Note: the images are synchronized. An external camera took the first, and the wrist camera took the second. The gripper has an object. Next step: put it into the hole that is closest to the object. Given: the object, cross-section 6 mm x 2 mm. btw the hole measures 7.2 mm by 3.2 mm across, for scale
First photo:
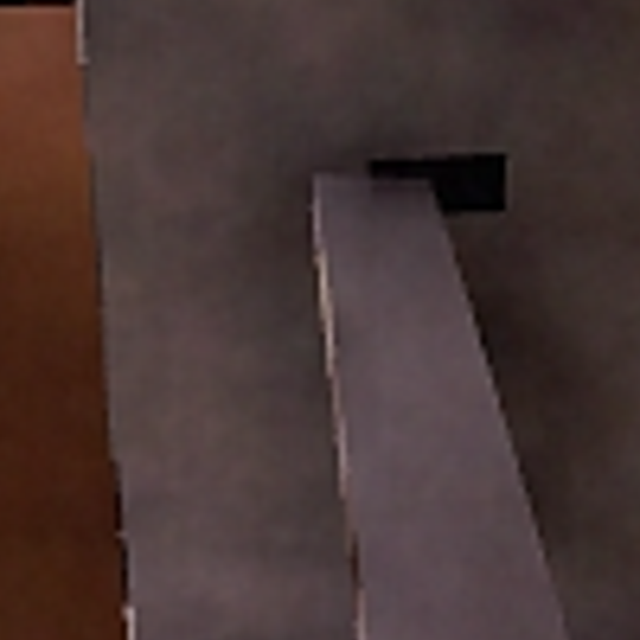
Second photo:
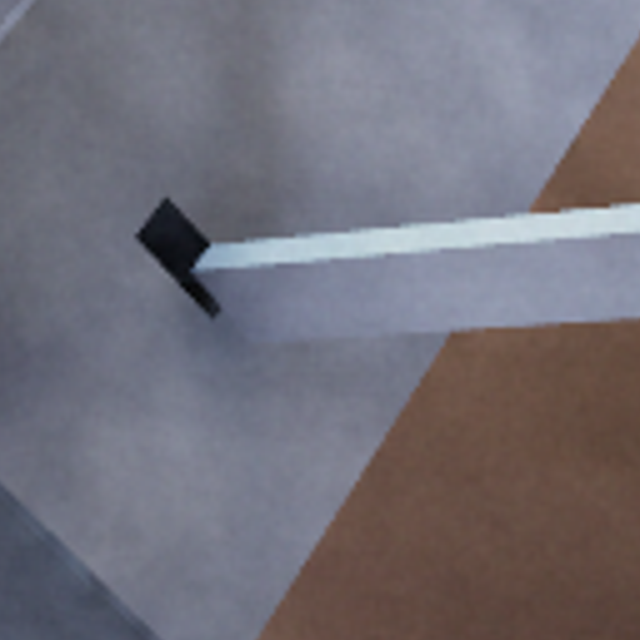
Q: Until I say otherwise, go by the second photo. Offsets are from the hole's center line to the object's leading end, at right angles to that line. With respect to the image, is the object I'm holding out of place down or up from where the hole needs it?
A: down
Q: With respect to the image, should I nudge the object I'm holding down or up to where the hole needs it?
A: up
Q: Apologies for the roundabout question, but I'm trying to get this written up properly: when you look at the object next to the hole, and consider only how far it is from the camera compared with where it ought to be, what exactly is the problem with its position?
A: It's too far from the camera
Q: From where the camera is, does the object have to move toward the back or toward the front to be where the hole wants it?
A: front
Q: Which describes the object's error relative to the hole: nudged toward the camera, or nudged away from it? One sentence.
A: It's nudged away from the camera.
